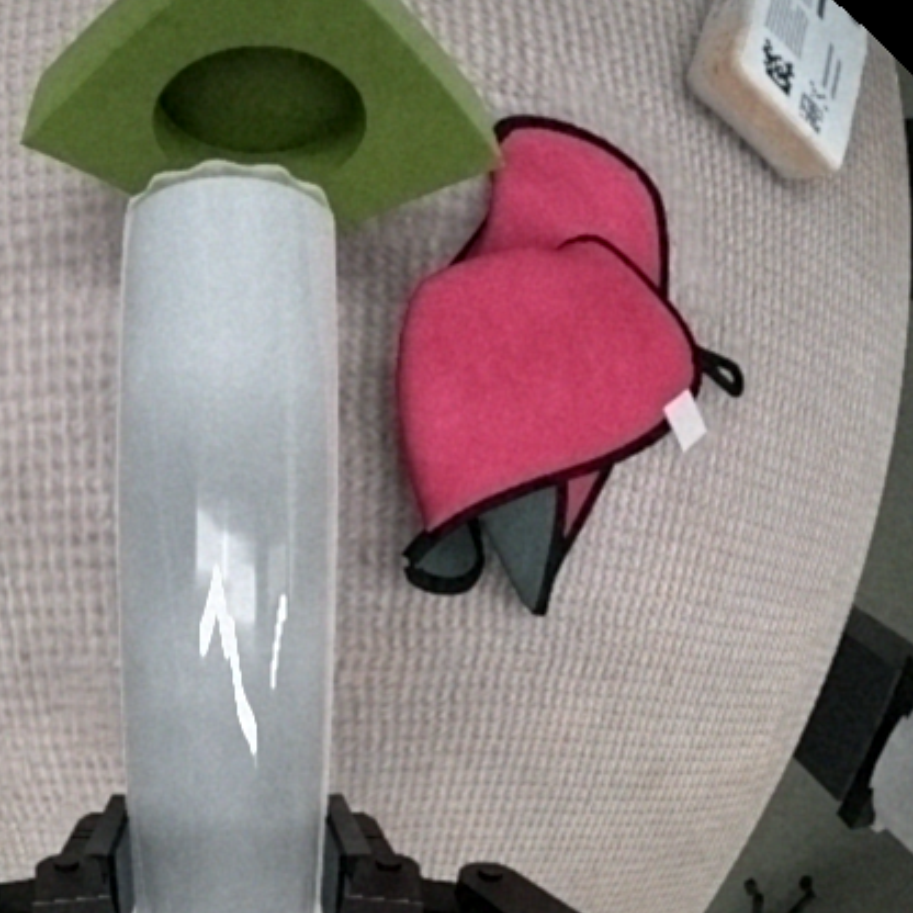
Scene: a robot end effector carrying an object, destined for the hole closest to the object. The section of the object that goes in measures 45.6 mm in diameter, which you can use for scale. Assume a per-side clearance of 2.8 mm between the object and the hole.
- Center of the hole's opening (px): (259, 124)
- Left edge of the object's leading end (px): (128, 215)
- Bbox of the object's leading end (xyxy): [129, 159, 329, 251]
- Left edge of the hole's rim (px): (152, 129)
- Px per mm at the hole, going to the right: 4.2
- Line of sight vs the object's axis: 60.0 degrees
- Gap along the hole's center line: 0.0302 m
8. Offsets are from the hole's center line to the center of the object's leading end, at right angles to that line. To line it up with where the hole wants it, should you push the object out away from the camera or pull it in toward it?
Pull in
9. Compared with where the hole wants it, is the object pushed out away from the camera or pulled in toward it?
Pushed out
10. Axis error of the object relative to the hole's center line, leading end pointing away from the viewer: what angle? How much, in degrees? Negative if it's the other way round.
-13.6
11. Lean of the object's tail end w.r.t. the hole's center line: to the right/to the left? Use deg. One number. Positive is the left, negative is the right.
+1.0
